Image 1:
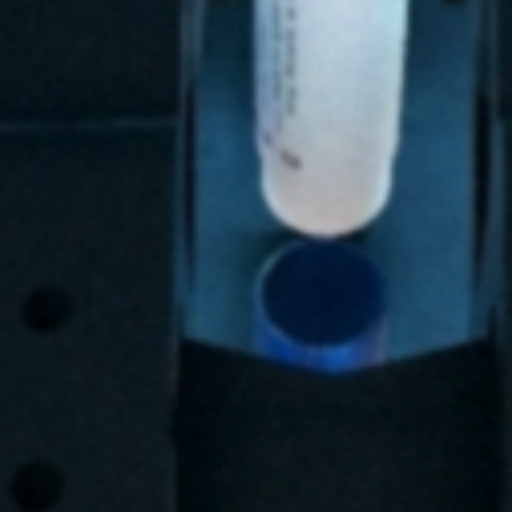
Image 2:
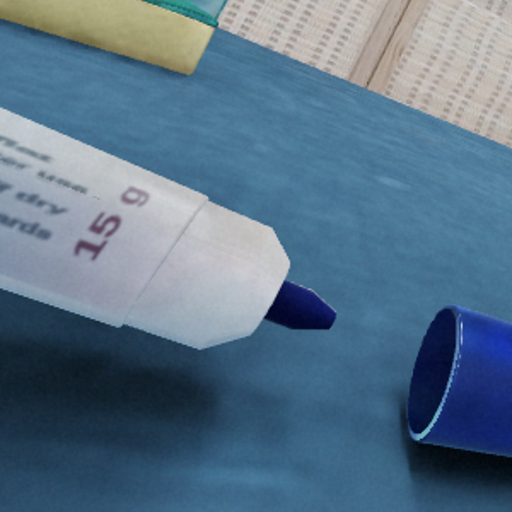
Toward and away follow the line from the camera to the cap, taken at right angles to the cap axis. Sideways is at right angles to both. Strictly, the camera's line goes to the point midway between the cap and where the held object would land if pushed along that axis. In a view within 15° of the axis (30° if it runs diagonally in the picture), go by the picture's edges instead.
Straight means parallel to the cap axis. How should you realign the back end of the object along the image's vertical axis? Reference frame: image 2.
Tilt it down
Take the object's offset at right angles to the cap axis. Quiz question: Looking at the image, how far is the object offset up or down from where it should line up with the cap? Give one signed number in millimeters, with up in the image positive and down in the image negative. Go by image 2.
+2 mm
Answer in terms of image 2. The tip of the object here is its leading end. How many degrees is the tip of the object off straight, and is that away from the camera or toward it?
3°, away from the camera
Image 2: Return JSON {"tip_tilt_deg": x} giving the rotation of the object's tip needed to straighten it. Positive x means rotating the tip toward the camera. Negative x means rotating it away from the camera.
{"tip_tilt_deg": 3}
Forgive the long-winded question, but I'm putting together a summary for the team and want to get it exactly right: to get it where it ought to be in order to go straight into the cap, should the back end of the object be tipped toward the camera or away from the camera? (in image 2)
Away
